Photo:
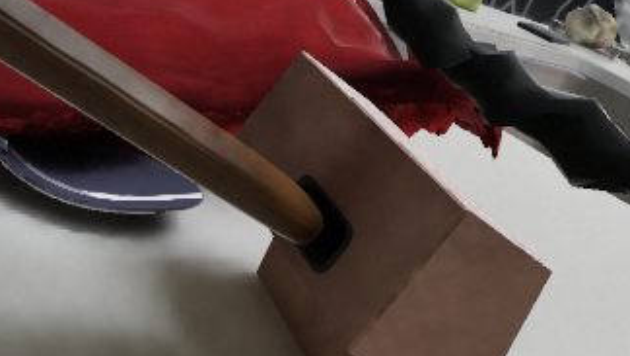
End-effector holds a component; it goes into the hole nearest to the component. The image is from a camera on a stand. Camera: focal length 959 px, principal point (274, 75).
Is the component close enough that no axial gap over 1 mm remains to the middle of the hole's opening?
Yes

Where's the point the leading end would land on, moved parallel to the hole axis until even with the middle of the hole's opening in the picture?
(312, 222)

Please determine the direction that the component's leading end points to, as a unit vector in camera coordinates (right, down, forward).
[0.66, 0.51, 0.55]

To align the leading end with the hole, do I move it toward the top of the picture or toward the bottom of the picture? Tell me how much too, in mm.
0.3 mm up

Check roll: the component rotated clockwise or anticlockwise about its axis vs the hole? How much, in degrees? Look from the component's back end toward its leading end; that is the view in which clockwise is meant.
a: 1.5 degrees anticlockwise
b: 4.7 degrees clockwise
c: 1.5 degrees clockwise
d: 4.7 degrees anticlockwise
b

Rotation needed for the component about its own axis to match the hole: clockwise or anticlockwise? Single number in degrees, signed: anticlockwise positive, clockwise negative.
4.7

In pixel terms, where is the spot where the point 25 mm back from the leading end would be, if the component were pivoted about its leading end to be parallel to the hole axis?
(211, 158)

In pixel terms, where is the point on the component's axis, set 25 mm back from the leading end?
(218, 159)

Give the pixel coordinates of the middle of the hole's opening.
(313, 221)

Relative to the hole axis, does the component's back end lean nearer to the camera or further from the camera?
Nearer

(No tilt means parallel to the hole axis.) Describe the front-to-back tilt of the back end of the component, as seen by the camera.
Leaning toward the camera

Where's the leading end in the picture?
(312, 222)
